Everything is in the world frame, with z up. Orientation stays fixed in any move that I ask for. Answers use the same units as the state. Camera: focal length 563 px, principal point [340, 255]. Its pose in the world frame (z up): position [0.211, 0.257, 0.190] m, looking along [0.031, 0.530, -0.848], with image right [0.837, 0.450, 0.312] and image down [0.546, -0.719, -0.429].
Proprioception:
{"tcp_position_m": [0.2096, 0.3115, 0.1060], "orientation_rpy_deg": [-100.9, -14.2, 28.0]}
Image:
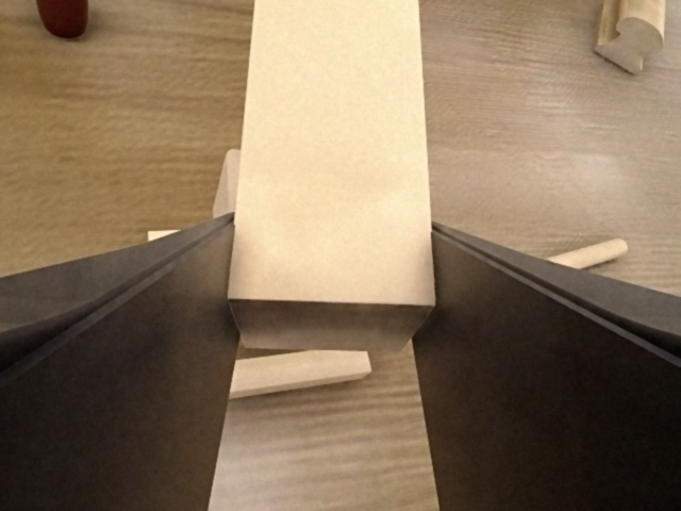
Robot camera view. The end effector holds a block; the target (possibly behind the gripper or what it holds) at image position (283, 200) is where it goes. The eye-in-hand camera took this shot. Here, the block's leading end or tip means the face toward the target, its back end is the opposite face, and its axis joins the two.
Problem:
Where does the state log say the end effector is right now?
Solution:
[0.2096, 0.3115, 0.1060]

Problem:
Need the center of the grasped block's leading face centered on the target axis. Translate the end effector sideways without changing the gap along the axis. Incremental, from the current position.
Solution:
[-0.0107, 0.0121, 0.0000]

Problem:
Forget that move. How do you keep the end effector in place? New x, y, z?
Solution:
[0.2096, 0.3115, 0.1060]
